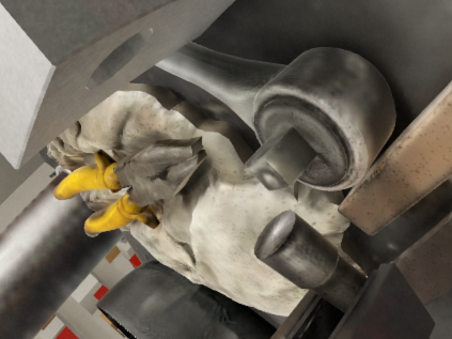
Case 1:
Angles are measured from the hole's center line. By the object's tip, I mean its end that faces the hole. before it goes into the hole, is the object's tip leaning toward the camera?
yes

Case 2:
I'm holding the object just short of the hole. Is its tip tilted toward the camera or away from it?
Toward the camera.

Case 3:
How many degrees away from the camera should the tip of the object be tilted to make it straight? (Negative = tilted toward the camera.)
3°

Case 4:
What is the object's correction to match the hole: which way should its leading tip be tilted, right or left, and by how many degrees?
Right, 10 degrees

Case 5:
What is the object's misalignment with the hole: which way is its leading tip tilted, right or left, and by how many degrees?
Left, 10 degrees

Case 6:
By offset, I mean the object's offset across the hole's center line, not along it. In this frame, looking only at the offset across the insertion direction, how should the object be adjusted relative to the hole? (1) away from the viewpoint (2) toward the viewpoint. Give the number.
1

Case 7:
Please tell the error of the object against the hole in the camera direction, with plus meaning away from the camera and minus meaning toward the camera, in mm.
-4 mm

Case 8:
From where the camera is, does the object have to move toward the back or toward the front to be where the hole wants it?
back
